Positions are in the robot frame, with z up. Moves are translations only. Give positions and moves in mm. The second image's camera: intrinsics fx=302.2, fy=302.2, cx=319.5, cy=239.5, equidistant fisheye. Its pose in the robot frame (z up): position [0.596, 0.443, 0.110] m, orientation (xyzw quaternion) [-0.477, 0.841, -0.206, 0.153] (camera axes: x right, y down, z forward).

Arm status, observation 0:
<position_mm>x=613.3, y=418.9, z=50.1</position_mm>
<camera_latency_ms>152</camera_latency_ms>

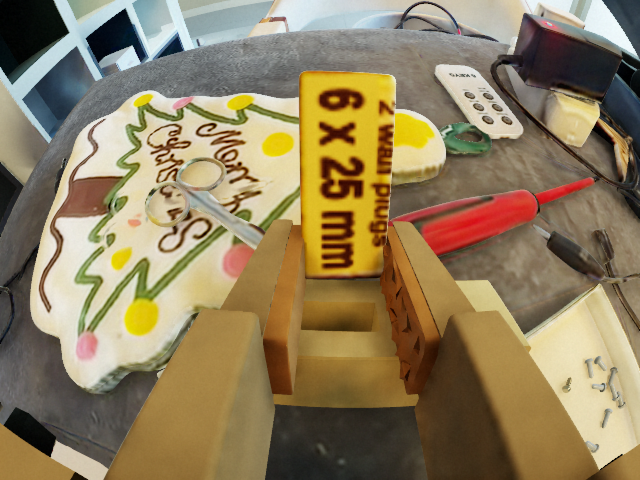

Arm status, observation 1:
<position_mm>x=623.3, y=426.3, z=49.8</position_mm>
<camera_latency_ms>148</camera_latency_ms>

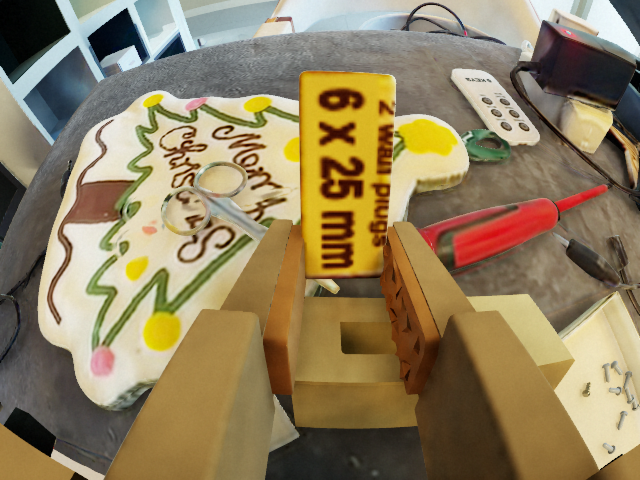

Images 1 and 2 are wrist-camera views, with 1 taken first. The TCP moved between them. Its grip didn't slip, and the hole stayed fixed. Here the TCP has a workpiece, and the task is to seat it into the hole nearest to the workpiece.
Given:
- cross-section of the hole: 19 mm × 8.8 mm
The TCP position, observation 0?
x=613.3, y=418.9, z=50.1
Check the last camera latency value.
148 ms
